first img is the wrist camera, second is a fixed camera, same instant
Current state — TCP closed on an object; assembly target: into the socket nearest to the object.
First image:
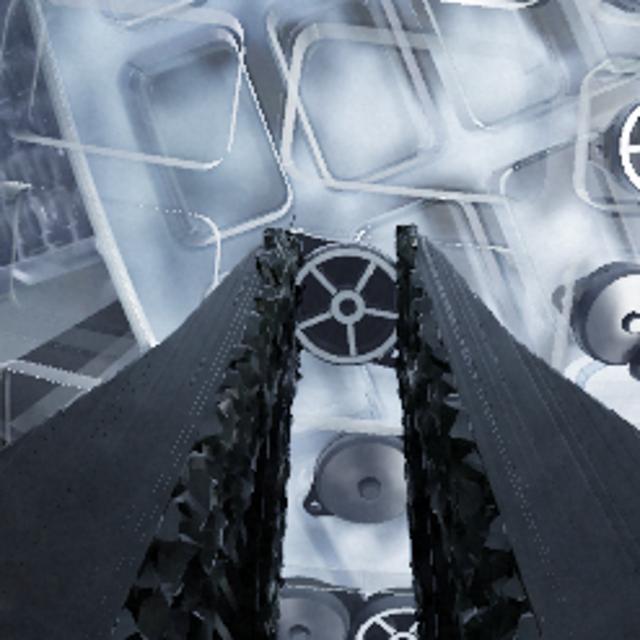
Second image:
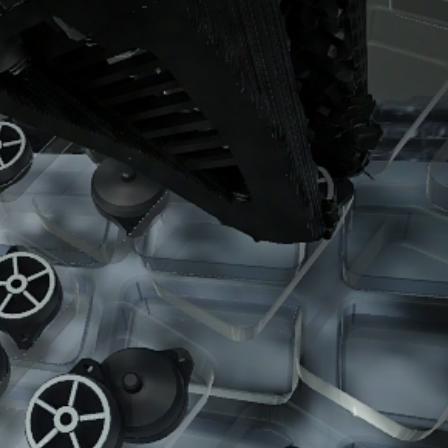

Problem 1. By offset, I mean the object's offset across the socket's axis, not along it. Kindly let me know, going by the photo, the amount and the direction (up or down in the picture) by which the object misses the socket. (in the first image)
Up, 4 mm
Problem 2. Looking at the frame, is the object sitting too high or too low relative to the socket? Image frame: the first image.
Too high
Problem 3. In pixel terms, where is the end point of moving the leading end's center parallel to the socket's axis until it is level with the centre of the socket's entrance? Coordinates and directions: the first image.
(347, 298)
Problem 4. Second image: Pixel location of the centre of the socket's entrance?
(248, 228)
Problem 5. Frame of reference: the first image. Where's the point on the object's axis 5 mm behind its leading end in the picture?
(347, 305)
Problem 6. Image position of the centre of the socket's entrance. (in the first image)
(395, 320)
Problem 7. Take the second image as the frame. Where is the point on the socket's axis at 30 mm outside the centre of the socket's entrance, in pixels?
(251, 134)
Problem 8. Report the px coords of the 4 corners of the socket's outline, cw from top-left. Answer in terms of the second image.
(248, 137), (365, 185), (249, 336), (135, 269)
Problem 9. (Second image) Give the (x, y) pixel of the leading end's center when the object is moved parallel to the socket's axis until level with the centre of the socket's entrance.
(282, 208)
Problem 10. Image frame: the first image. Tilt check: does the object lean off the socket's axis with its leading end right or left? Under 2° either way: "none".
none
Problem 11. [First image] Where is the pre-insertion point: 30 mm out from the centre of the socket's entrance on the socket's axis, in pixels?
(417, 378)
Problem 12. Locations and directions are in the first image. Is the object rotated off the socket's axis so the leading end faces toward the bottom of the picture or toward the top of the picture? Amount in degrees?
down, 2°
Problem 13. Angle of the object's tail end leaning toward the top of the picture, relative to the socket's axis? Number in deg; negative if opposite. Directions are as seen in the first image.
2
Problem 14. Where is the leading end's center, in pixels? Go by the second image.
(283, 205)
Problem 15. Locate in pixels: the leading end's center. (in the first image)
(347, 299)
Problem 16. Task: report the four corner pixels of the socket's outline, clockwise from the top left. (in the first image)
(269, 223), (533, 248), (513, 403), (254, 384)
